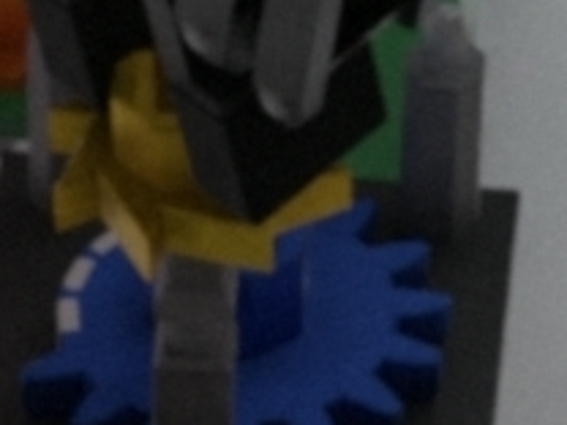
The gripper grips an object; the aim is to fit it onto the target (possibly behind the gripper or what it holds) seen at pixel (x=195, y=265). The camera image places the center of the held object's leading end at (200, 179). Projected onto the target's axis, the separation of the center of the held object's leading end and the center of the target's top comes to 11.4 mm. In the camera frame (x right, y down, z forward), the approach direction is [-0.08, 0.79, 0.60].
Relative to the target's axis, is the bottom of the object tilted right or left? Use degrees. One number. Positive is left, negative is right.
-3
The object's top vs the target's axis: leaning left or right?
left
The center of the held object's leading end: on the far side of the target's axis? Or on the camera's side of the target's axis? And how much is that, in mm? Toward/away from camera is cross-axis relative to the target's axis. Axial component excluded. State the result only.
far side, 0.1 mm
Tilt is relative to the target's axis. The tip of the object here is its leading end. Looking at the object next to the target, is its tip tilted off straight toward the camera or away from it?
Its tip is tilted off away from the camera.
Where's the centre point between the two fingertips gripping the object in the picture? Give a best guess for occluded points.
(219, 102)
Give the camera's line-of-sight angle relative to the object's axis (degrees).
47°
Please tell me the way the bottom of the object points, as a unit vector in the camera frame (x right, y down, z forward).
[-0.03, 0.77, 0.64]
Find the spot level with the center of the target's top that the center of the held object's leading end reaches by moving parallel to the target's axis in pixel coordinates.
(199, 264)
